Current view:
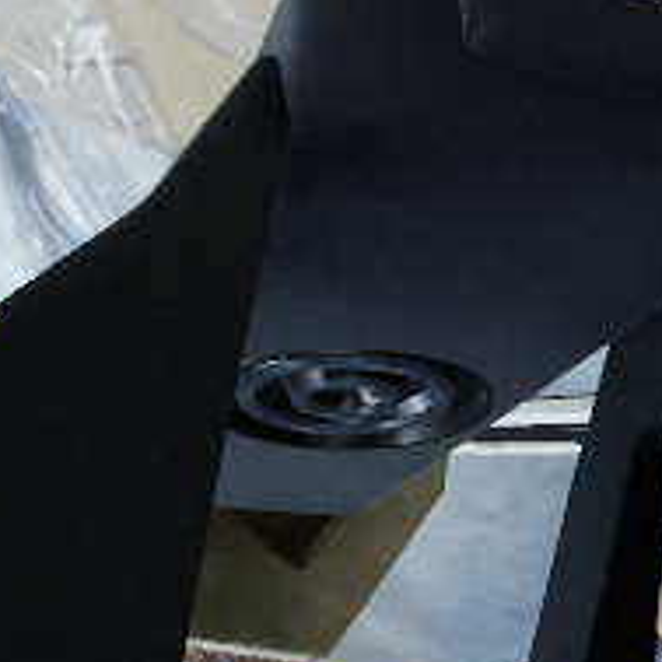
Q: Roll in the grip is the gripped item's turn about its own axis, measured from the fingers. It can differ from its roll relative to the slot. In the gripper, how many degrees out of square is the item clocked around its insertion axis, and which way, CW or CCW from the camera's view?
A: 14° CCW

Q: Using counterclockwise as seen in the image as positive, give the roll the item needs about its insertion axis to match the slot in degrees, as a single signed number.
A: -35

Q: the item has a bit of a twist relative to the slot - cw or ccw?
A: ccw

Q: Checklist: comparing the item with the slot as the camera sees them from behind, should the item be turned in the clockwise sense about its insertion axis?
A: Yes

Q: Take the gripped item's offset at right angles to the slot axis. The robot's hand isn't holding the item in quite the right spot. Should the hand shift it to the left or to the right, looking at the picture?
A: It should shift it to the right.

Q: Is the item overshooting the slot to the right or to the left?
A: left

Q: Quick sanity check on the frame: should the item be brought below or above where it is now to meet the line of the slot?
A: Above

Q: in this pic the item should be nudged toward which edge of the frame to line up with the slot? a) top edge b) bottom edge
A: a
